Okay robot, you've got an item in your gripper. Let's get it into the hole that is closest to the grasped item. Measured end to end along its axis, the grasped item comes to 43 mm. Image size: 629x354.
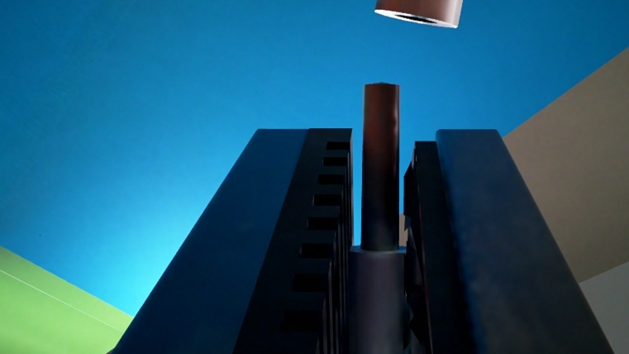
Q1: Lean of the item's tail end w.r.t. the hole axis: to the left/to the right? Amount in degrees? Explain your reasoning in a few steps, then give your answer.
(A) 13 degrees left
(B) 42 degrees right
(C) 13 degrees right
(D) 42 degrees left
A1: Leading end at (381, 81)
20 mm back along its center line: (379, 307)
If it were straight, that would be at (329, 297)
The difference has a component of 50.8 px to the right
At about 11.12 px/mm, that's 50.8 / 11.12 = 4.6 mm
Its tail end leans asin(4.6 / 20) = 13° that way, so its leading end points to the left
Answer: C

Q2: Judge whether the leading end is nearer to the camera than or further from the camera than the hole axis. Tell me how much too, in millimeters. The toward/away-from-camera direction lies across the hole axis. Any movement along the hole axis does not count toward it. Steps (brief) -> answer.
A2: Leading end at (381, 81), hole at (416, 17)
Gap along the axis ≈ 5.0 mm
Pushed straight in, it lands at (395, 25)
Its miss has a component of 13.0 px further from the camera
Scale that way ≈ 1.41 px/mm
Offset = 13.0 / 1.41 = 9.2 mm
Answer: 9.2 mm further

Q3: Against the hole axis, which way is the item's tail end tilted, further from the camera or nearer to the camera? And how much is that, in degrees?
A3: 4 degrees nearer
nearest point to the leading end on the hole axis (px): (400, 82)
